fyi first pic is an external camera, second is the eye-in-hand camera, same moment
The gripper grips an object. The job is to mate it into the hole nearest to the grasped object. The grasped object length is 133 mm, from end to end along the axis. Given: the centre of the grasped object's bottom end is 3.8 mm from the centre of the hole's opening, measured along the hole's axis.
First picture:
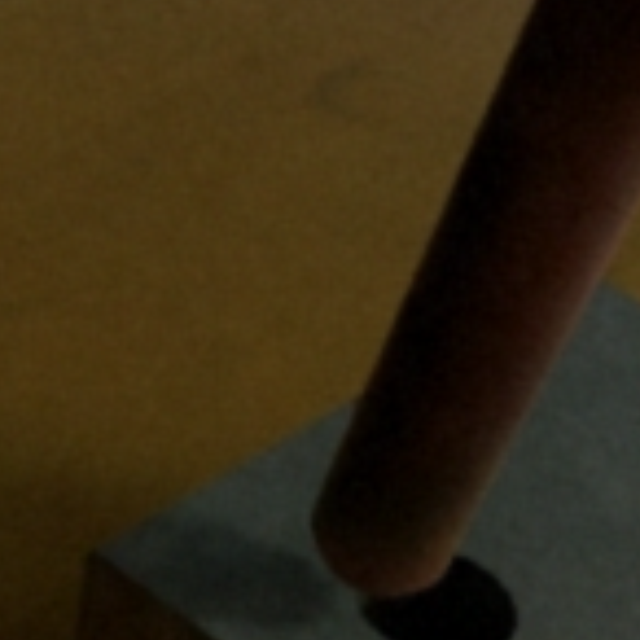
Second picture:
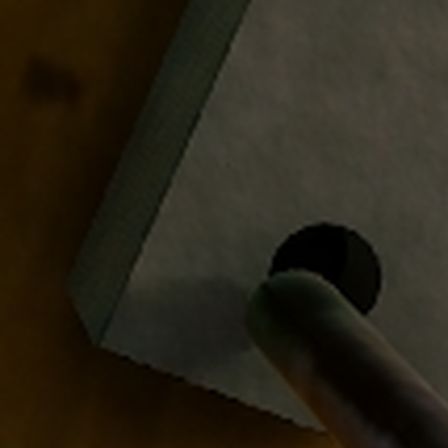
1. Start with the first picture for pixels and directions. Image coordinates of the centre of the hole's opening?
[435, 601]
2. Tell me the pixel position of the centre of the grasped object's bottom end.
[371, 552]
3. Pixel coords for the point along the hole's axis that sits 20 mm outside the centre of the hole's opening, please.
[503, 355]
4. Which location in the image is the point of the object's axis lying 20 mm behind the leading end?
[468, 350]
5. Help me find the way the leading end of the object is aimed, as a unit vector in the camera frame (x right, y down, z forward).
[-0.30, 0.60, 0.74]
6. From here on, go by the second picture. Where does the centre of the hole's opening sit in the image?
[325, 278]
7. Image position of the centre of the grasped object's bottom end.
[285, 306]
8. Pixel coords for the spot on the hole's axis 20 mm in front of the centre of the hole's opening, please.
[370, 319]
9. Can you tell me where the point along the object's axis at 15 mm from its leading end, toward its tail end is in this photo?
[339, 368]
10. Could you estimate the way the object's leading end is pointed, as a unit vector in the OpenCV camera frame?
[-0.39, -0.26, 0.88]
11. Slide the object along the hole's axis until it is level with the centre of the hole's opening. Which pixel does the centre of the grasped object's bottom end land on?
[277, 299]
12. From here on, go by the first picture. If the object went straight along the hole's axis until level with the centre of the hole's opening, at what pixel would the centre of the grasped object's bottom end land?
[360, 596]
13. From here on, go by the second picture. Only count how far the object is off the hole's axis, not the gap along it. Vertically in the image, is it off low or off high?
Low
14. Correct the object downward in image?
No
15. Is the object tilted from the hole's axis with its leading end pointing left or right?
Left
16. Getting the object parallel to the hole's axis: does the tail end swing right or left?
Left
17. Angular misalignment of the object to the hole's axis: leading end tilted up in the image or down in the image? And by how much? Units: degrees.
10 deg up
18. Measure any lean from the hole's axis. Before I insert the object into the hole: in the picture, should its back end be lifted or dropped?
Lifted
